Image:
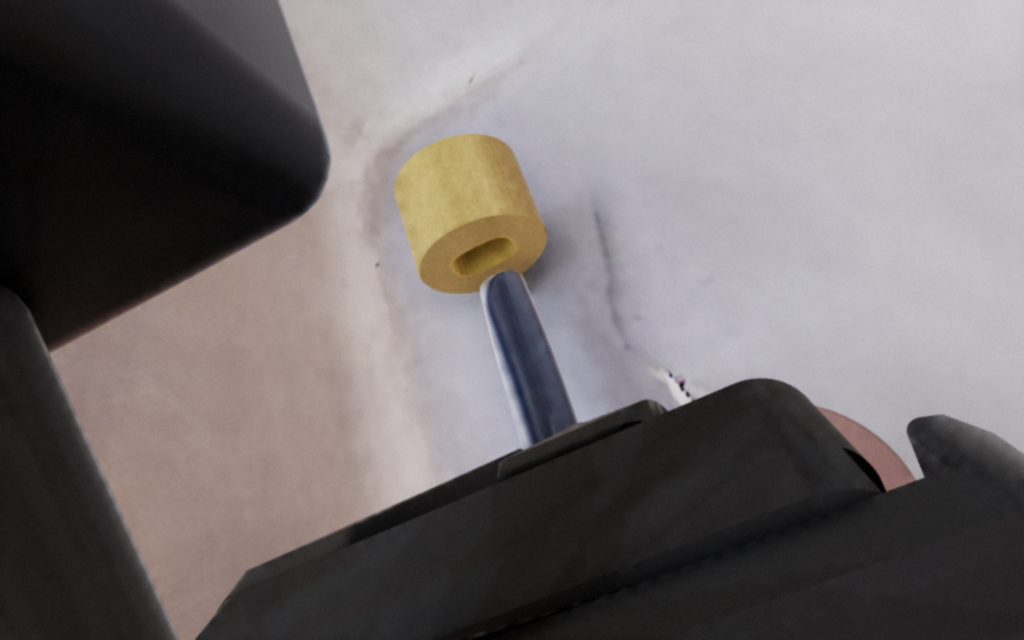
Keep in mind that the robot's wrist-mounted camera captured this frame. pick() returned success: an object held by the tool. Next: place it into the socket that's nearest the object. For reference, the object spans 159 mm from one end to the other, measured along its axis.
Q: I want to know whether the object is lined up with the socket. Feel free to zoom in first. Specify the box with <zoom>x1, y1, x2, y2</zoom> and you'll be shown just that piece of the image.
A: <zoom>360, 180, 640, 460</zoom>
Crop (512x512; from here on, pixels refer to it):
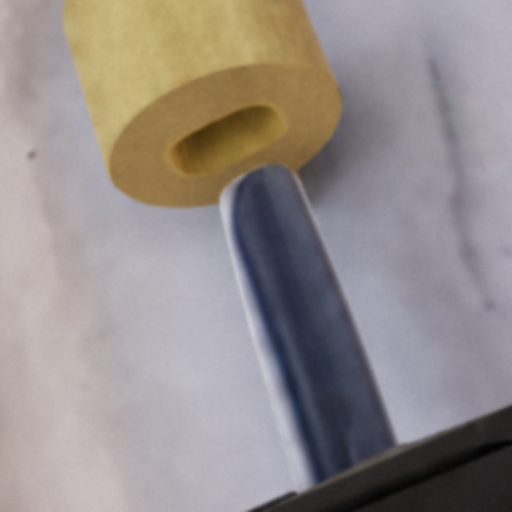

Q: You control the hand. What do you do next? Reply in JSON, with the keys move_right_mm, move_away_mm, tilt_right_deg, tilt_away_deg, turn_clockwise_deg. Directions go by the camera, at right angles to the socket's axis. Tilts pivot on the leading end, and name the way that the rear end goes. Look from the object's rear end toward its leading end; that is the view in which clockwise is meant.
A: {"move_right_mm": -2.0, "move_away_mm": -2.3, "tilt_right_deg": 1, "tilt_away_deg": 11, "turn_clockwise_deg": 0}

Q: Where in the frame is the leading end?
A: (254, 177)

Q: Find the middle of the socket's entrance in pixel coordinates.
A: (227, 141)

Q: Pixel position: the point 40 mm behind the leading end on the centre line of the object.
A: (327, 399)

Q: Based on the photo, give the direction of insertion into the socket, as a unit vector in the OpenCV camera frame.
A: [-0.31, -0.85, 0.43]

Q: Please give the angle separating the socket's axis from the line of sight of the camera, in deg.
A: 59°

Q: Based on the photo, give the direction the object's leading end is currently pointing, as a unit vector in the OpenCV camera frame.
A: [-0.25, -0.76, 0.59]

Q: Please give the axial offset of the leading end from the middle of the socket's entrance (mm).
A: 6.3 mm

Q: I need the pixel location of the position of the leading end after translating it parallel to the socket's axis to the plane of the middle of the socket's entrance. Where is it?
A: (242, 144)

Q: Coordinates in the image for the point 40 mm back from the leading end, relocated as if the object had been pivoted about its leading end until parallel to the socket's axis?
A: (342, 418)
